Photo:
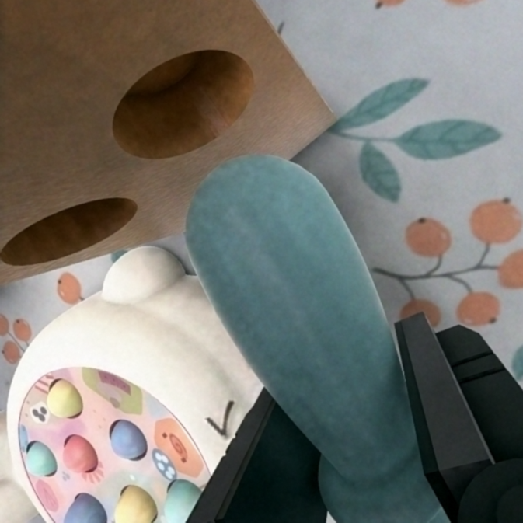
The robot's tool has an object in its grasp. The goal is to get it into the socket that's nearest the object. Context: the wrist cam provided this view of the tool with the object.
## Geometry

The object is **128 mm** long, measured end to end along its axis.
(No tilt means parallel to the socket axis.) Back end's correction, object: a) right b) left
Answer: a
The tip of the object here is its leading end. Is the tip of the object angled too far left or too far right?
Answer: Too far right
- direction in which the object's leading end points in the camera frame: [-0.47, -0.88, 0.04]
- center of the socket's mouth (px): [192, 113]
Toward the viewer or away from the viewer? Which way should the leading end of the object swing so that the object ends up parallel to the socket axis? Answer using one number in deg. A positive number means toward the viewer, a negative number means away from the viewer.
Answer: 1
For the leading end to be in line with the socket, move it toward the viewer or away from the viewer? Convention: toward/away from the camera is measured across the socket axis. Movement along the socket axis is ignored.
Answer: away
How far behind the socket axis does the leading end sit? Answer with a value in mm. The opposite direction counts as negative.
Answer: -2
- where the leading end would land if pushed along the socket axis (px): [190, 108]
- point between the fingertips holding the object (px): [363, 394]
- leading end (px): [229, 164]
